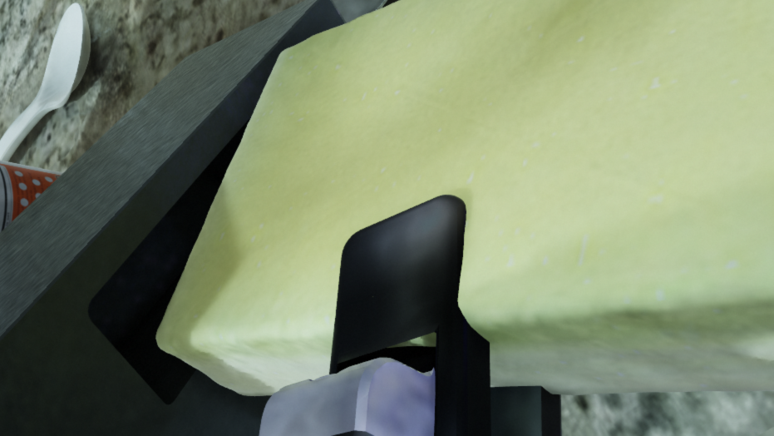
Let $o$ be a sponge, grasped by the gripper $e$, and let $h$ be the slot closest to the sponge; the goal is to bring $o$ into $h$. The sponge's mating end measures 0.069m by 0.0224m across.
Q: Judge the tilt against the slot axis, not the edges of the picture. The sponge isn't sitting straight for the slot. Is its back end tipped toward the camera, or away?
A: Toward
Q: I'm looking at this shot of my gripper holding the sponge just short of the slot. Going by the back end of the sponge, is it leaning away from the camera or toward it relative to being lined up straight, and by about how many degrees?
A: Toward the camera, 4°
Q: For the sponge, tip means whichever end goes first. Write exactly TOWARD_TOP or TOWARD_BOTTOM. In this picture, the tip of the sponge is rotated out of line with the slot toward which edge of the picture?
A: TOWARD_TOP
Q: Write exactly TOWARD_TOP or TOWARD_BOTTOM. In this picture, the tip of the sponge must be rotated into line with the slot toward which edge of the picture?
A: TOWARD_BOTTOM
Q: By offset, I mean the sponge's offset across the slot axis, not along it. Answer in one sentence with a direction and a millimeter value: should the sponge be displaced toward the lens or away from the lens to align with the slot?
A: It should be displaced 3.1 mm away from the lens.
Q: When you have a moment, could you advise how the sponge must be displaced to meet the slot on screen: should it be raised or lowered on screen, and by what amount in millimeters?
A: Lowered, 2.3 mm
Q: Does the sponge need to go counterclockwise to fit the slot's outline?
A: No
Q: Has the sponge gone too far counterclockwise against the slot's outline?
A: Yes
